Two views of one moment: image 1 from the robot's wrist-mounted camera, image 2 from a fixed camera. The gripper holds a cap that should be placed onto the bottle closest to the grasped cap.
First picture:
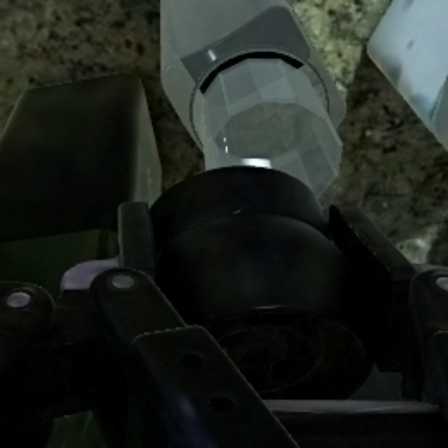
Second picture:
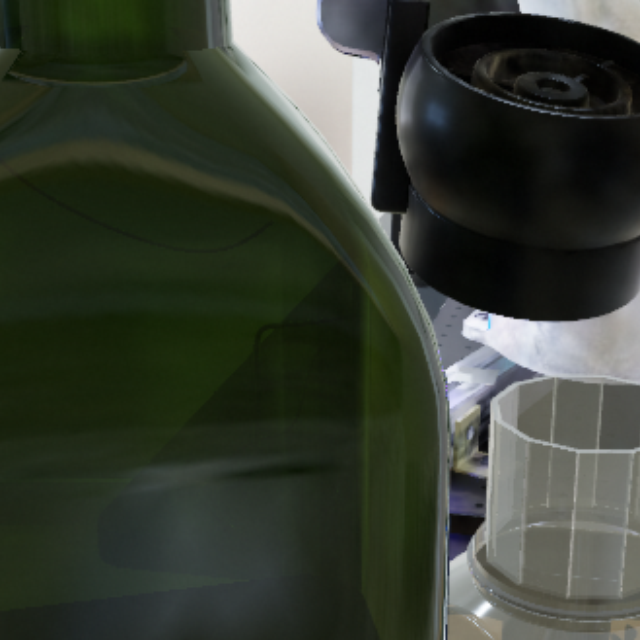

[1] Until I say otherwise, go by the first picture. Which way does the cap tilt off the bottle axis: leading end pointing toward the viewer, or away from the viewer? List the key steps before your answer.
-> Leading end at (231, 229)
30 mm back along its center line: (253, 335)
If it were straight, that would be at (245, 312)
The difference has a component of 26.6 px away from the viewer
At about 3.55 px/mm, that's 26.6 / 3.55 = 7.5 mm
Its back end leans asin(7.5 / 30) = 14° that way, so its leading end points toward the viewer
Final answer: Toward
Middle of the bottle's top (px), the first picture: (273, 158)
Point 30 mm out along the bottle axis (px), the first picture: (291, 215)
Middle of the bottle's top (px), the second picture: (591, 410)
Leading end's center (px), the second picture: (523, 255)
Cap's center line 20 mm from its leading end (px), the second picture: (539, 160)
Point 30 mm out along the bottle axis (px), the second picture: (602, 269)
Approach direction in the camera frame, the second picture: [-0.07, 0.94, 0.34]
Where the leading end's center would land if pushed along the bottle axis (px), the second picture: (515, 415)
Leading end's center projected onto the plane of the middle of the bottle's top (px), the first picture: (220, 164)
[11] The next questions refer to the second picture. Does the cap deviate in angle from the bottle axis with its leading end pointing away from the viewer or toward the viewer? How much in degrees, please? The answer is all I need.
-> 13° away
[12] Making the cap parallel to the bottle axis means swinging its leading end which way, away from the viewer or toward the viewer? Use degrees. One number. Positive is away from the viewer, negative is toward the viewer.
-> -13
